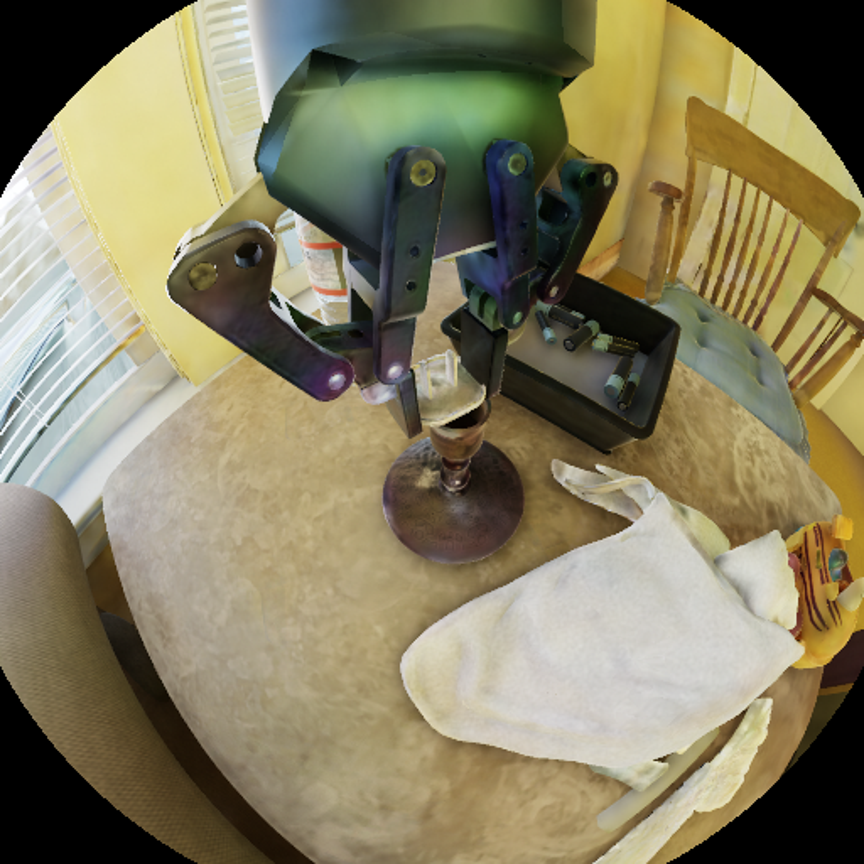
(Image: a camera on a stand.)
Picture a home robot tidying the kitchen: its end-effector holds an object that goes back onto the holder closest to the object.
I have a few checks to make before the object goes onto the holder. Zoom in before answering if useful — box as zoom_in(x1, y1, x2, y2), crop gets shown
zoom_in(370, 300, 540, 470)
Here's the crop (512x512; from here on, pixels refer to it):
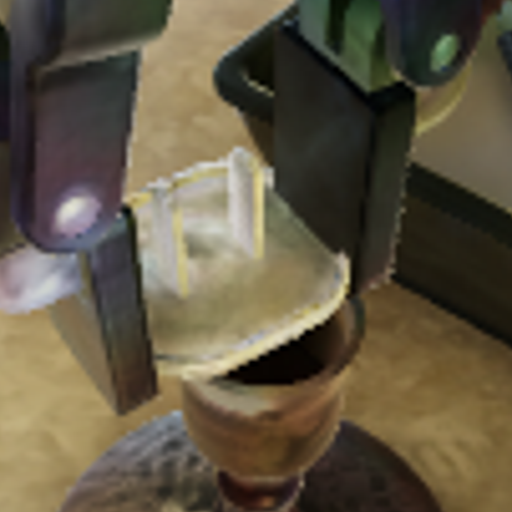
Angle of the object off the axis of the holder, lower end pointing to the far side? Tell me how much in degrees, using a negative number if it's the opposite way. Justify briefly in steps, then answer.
If it were straight, the object would be seen about 42° from end-on
It's seen about 41° from end-on
Its top leans 42 - 41 = 1° to the near side, so its lower end points to the far side
Answer: 1
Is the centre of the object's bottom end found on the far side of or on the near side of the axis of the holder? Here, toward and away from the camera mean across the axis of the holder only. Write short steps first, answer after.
Lower end at (210, 269), holder at (264, 313)
Gap along the axis ≈ 3.7 mm
Pushed straight on, it lands at (211, 285)
Its miss has a component of 27.3 px to the far side
Scale that way ≈ 5.19 px/mm
Offset = 27.3 / 5.19 = 5.3 mm
Answer: Far side
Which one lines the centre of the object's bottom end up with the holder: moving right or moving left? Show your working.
Lower end at (210, 269), holder at (264, 313)
Gap along the axis ≈ 3.7 mm
Pushed straight on, it lands at (211, 285)
Its miss has a component of 53.8 px left
Scale that way ≈ 6.82 px/mm
Offset = 53.8 / 6.82 = 7.9 mm
Answer: Right
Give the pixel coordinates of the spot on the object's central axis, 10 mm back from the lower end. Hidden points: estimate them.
(208, 221)
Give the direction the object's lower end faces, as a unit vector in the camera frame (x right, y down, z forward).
[0.05, 0.56, 0.83]
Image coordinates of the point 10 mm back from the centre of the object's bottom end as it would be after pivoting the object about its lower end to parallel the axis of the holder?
(209, 220)
